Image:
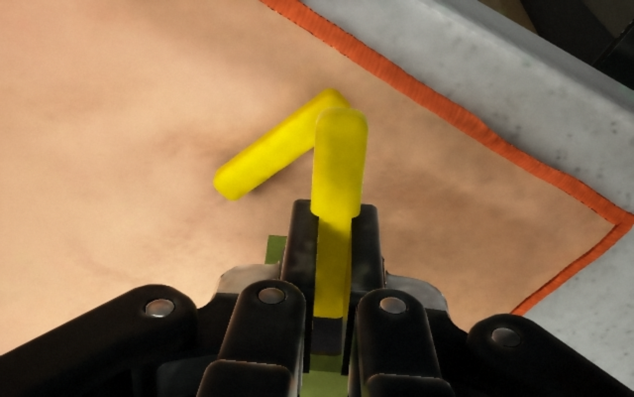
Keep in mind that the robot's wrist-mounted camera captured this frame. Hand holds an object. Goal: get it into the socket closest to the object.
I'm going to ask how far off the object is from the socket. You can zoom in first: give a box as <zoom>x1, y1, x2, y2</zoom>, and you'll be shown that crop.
<zoom>210, 147, 460, 397</zoom>
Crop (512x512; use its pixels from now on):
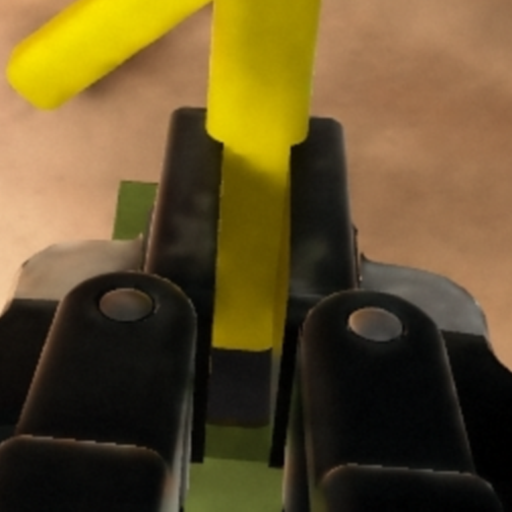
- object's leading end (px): (239, 336)
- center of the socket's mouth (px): (233, 379)
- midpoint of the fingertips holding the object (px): (250, 187)
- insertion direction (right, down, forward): [-0.03, 0.59, 0.80]
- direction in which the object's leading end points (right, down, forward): [-0.06, 0.86, 0.51]
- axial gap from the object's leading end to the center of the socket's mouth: 13 mm
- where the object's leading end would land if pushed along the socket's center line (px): (234, 379)
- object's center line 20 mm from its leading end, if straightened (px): (246, 256)

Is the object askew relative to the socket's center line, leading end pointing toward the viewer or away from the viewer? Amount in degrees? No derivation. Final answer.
23° toward

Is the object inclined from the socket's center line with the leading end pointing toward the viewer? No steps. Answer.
yes
